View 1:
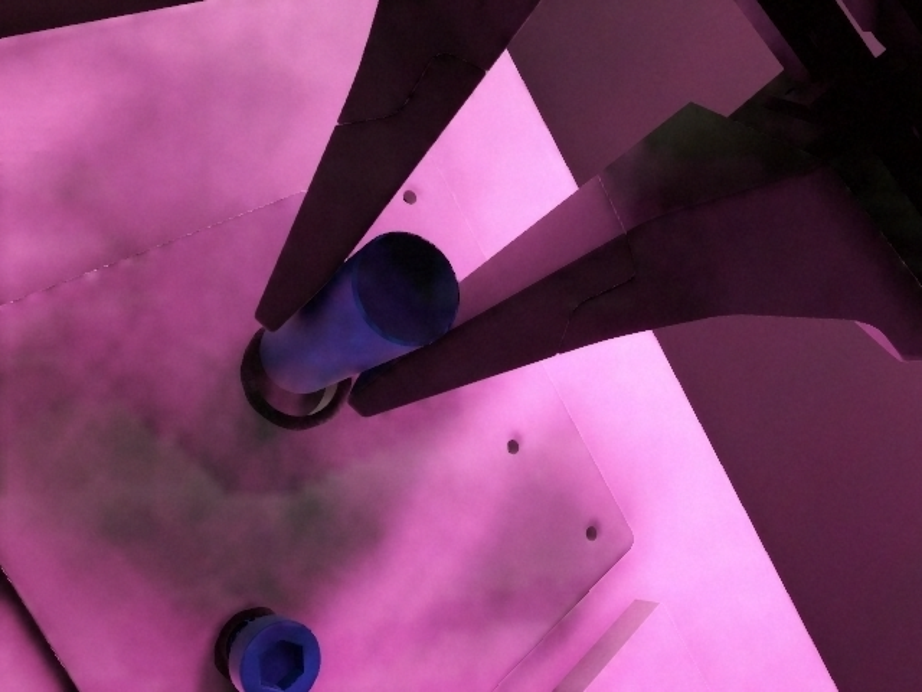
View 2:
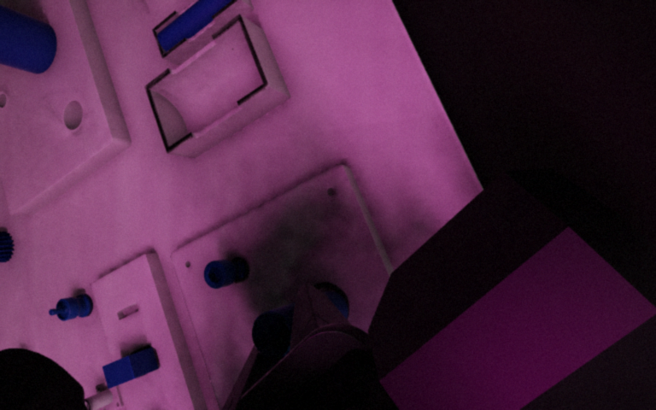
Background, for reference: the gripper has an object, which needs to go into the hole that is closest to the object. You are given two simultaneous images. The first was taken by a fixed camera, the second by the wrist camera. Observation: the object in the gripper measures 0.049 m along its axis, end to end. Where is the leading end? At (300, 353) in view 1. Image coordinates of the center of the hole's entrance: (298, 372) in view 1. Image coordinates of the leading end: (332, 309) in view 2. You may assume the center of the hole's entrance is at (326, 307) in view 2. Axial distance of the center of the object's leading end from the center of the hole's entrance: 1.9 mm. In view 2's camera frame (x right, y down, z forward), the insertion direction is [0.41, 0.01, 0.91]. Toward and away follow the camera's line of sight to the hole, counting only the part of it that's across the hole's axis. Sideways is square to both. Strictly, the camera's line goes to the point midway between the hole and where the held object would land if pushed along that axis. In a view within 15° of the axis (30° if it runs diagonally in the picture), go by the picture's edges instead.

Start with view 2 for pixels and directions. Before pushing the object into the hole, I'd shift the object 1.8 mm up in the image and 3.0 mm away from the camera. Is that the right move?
Yes. It's already straight, so go ahead.
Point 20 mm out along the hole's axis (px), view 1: (335, 353)
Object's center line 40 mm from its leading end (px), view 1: (381, 304)
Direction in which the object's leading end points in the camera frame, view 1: [-0.49, 0.19, 0.85]
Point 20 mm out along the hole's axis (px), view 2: (306, 317)
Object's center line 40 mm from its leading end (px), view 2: (285, 329)
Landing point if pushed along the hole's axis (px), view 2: (333, 308)
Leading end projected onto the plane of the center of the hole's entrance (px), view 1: (297, 354)
